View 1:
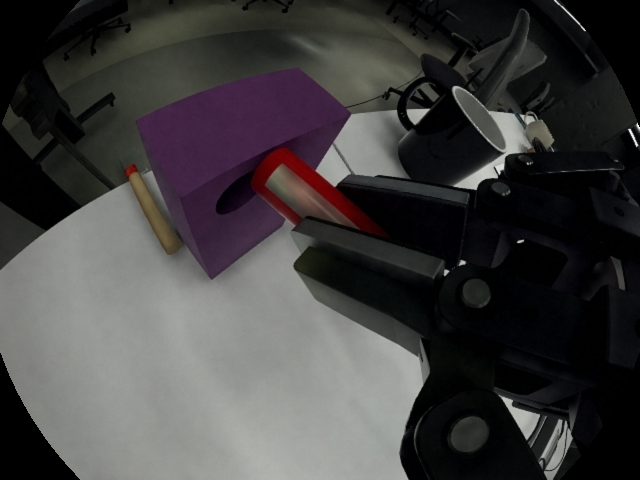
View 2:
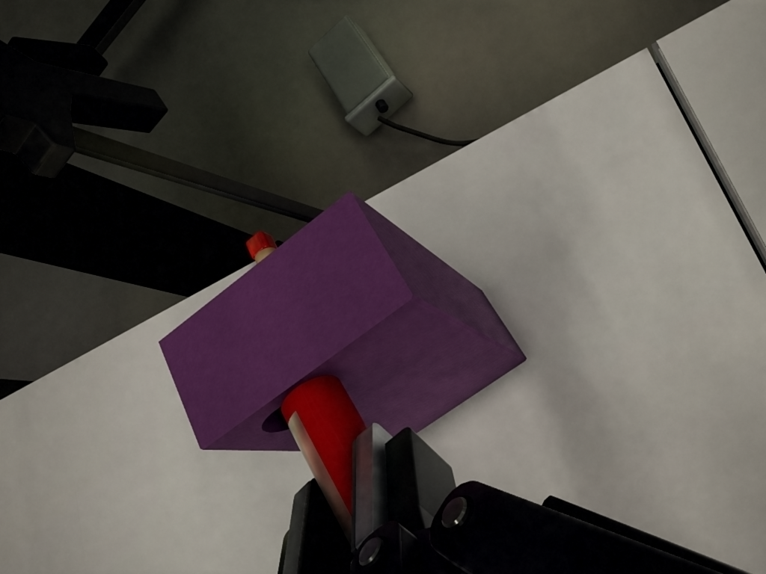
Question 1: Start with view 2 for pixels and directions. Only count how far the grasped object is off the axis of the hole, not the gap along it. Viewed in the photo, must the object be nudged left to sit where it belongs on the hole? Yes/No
Yes
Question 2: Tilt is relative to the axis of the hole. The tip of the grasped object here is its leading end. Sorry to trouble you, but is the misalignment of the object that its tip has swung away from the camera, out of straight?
Yes
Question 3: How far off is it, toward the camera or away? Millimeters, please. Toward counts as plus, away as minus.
+10.9 mm
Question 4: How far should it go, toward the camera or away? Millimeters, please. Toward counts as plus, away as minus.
-10.9 mm
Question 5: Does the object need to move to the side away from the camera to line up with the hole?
Yes
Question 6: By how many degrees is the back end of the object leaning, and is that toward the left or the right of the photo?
2°, toward the right.
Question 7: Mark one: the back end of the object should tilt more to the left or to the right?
left
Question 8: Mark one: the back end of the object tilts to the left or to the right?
right
